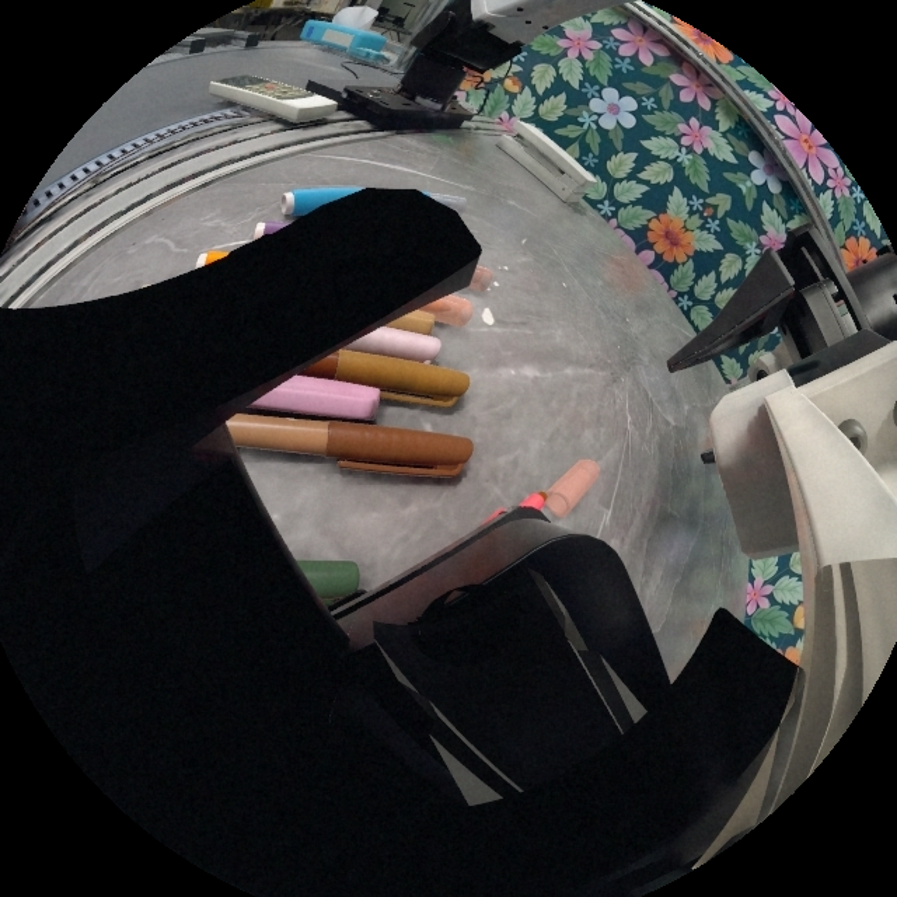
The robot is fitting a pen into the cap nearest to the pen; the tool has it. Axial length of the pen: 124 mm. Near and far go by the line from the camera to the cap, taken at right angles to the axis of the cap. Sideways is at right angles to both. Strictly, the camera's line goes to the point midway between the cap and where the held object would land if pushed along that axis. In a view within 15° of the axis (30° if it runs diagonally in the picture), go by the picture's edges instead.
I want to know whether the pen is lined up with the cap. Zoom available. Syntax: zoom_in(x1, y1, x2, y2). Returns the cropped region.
zoom_in(460, 410, 610, 560)
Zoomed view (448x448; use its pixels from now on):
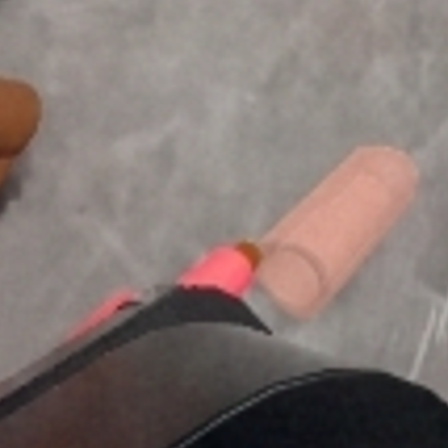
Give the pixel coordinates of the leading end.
(258, 247)
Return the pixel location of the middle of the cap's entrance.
(290, 278)
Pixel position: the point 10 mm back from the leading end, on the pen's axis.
(224, 280)
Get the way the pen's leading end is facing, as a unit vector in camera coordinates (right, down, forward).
[0.68, -0.39, 0.62]
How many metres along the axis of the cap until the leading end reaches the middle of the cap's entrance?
0.0091 m
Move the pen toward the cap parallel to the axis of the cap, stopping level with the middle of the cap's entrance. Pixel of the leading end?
(288, 217)
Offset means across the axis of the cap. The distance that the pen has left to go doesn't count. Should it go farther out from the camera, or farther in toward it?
Farther out from the camera, 9.5 mm.
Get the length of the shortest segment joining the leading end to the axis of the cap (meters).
0.0119 m
